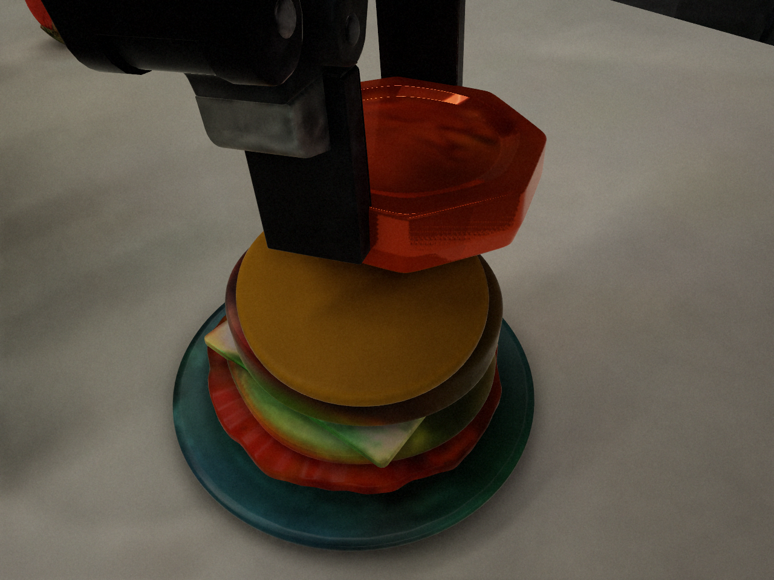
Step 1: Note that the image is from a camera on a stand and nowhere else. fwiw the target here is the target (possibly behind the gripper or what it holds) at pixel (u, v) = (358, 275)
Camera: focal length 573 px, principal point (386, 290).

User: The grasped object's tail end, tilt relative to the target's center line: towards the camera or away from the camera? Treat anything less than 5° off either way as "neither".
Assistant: neither
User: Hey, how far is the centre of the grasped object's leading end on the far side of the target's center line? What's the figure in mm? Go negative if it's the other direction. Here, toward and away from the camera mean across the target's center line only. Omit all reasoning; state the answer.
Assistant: 18.0
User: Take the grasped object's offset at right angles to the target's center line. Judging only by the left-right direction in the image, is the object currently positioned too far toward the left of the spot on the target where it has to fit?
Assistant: No
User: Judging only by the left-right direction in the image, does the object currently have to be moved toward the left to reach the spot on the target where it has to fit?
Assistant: Yes
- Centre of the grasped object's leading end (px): (400, 188)
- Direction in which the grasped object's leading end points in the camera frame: [-0.01, 0.74, 0.68]
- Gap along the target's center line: 12.7 mm
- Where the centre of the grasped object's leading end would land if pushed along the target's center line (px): (399, 230)
